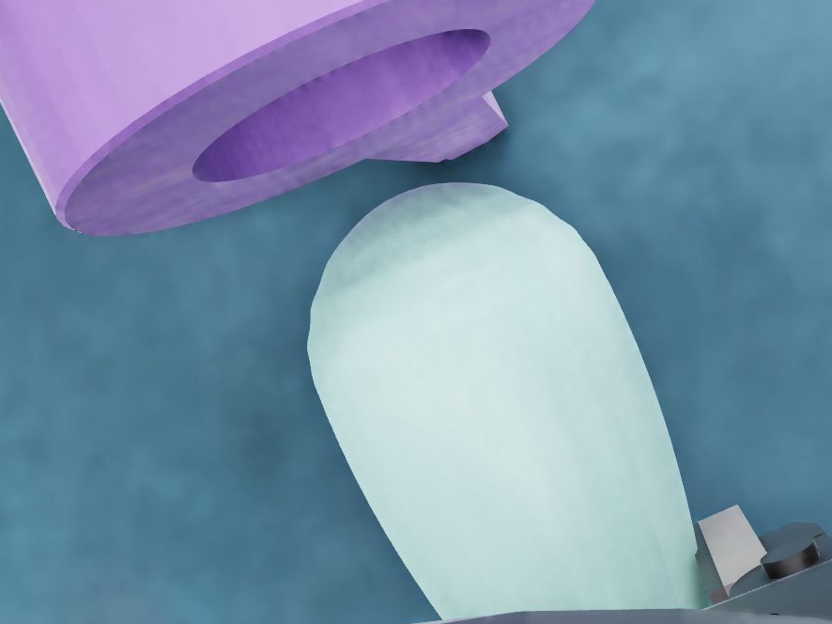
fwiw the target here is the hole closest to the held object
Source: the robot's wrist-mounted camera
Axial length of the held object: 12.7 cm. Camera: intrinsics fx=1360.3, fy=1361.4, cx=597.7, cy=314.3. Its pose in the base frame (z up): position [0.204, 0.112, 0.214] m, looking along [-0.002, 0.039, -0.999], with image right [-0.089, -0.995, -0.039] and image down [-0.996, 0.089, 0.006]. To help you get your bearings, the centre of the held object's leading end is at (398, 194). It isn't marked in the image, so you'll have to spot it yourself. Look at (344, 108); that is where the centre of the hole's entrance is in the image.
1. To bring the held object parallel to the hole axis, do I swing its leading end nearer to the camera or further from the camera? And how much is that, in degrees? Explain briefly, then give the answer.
If it were straight, the held object would be seen about 81° from end-on
It's seen about 87° from end-on
Its back end leans 87 - 81 = 6° further from the camera, so its leading end points nearer to the camera
Final answer: Further, 6 degrees
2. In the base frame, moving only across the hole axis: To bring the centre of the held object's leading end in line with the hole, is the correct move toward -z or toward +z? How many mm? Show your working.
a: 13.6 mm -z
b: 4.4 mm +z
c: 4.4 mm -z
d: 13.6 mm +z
Move to the right ≈ -1.1 mm, along [0.36, -0.92, -0.13]
Move further from the camera ≈ -4.3 mm, along [-0.05, 0.12, -0.99]
z: -1.1 × -0.13 + -4.3 × -0.99 = 4.4 mm
Final answer: b
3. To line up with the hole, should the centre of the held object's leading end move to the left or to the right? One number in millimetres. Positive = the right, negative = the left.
-1.1
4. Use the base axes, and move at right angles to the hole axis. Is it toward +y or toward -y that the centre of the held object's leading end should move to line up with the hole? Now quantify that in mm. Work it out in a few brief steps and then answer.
Move to the right ≈ -1.1 mm, along [0.36, -0.92, -0.13]
Move further from the camera ≈ -4.3 mm, along [-0.05, 0.12, -0.99]
y: -1.1 × -0.92 + -4.3 × 0.12 = 0.5 mm
Final answer: +y, 0.5 mm
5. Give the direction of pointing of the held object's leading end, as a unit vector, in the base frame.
[0.94, 0.33, 0.10]
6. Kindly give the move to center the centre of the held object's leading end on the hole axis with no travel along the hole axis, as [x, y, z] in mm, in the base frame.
[-0.2, 0.4, 4.4]
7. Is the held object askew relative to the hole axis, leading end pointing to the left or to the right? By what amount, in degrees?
Right, 1 degree
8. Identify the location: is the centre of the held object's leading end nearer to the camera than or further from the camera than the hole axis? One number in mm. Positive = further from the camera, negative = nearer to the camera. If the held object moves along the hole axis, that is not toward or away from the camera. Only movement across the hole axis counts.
4.3
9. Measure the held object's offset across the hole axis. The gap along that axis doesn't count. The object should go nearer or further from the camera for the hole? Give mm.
Nearer, 4.3 mm.
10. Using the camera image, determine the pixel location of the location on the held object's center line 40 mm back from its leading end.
(559, 540)
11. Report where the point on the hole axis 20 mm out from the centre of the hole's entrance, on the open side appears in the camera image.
(432, 287)
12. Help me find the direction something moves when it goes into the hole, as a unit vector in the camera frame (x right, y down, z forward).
[-0.44, -0.90, 0.01]
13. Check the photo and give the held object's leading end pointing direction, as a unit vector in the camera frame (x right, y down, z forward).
[-0.41, -0.91, -0.09]
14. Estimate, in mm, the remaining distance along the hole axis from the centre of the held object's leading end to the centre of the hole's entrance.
9.5 mm
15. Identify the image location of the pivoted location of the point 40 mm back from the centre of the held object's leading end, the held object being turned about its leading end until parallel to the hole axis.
(569, 543)
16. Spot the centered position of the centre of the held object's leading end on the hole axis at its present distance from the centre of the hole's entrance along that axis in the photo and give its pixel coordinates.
(386, 193)
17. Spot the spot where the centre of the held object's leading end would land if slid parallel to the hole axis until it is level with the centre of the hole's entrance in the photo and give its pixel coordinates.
(358, 112)
